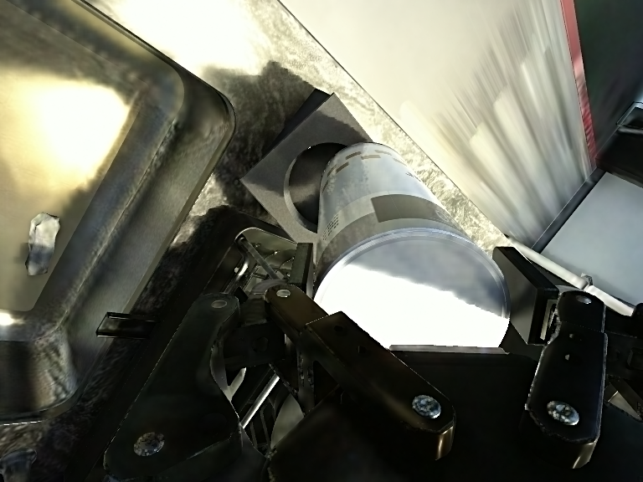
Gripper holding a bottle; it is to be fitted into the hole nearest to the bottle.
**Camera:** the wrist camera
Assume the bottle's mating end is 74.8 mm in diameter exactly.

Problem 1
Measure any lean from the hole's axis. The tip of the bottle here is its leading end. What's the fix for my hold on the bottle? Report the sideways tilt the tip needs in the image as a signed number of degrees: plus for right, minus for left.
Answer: 3.4°
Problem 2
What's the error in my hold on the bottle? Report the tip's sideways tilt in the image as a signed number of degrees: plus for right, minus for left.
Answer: -3.4°
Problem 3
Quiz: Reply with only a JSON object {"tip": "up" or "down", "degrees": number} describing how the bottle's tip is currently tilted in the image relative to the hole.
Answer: {"tip": "up", "degrees": 8.3}
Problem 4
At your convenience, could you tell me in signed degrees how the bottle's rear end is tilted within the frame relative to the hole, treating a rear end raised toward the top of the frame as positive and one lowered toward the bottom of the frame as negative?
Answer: -8.3°
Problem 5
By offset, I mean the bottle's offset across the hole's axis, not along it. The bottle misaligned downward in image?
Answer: No
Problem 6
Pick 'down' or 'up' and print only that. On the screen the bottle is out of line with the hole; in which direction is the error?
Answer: up
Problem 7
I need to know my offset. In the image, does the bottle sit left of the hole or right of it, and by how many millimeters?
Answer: Right of it, 30 mm
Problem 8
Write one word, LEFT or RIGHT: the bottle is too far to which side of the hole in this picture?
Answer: RIGHT
